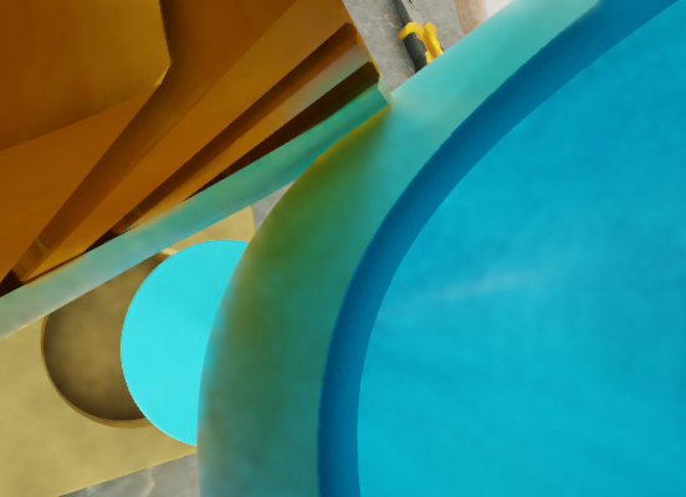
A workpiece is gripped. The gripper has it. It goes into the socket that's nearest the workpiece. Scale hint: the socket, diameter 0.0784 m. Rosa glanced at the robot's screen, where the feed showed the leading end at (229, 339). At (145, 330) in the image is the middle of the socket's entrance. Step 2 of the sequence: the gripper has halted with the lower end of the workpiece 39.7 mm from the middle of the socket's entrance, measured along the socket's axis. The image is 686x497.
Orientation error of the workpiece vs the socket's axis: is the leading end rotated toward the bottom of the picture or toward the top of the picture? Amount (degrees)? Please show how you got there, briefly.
Leading end at (229, 339)
50 mm back along its center line: (286, 352)
If it were straight, that would be at (292, 328)
The difference has a component of 24.1 px toward the bottom of the picture
At about 3.79 px/mm, that's 24.1 / 3.79 = 6.4 mm
Its back end leans asin(6.4 / 50) = 7° that way, so its leading end points toward the top of the picture
Answer: Up, 7 degrees
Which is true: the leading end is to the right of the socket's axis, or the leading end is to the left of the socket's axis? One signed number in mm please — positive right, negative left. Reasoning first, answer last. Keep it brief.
Leading end at (229, 339), socket at (145, 330)
Gap along the axis ≈ 39.7 mm
Pushed straight in, it lands at (199, 344)
Its miss has a component of 54.4 px right
Scale that way ≈ 2.26 px/mm
Offset = 54.4 / 2.26 = 24.1 mm
Answer: 24.1
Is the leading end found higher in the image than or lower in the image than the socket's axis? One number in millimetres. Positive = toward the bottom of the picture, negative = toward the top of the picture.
5.0
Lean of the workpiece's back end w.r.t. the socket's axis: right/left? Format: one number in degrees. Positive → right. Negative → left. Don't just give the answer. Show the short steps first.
Leading end at (229, 339)
50 mm back along its center line: (286, 352)
If it were straight, that would be at (292, 328)
The difference has a component of 6.0 px left
At about 3.27 px/mm, that's 6.0 / 3.27 = 1.8 mm
Its back end leans asin(1.8 / 50) = 2° that way, so its leading end points right
Answer: -2
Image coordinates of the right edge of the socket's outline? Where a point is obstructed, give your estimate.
(230, 334)
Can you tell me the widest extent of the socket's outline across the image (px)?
194 px
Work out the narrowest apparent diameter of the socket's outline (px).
180 px
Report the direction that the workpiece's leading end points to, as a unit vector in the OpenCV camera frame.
[-0.43, 0.12, 0.89]
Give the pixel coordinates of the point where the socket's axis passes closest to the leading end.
(165, 322)
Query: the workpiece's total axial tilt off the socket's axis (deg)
8 degrees
